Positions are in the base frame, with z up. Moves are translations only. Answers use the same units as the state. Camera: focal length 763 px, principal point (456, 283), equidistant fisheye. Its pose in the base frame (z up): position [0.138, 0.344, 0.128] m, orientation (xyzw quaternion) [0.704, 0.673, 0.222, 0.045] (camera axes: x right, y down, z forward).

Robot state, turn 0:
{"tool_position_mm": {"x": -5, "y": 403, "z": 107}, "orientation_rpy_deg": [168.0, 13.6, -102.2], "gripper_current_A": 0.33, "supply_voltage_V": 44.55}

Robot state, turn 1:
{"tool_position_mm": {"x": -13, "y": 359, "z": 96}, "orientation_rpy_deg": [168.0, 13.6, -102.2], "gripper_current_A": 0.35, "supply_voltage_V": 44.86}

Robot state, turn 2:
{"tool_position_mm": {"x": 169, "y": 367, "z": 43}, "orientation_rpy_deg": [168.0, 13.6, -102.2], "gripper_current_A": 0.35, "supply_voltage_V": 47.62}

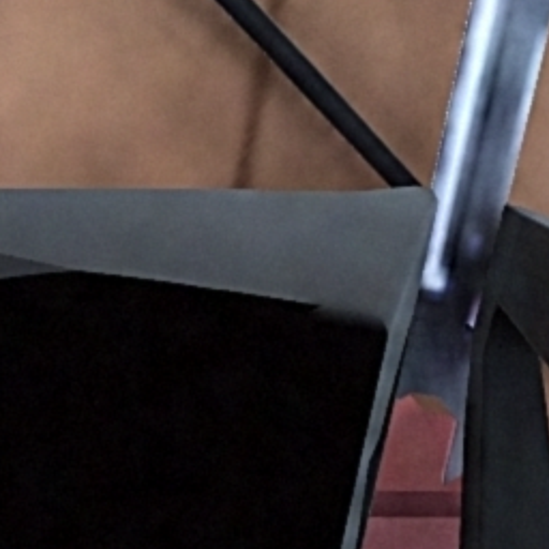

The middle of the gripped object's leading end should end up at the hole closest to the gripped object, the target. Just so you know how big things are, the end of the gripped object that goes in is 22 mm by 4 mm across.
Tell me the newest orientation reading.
[168.0, 13.6, -102.2]
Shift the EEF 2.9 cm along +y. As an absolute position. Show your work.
Now at {"x": 169, "y": 367, "z": 43}
Move by {"x": 0, "y": 29, "z": 0}
x: 169 + 0 = 169
y: 367 + 29 = 396
z: 43 + 0 = 43
So: {"x": 169, "y": 396, "z": 43}
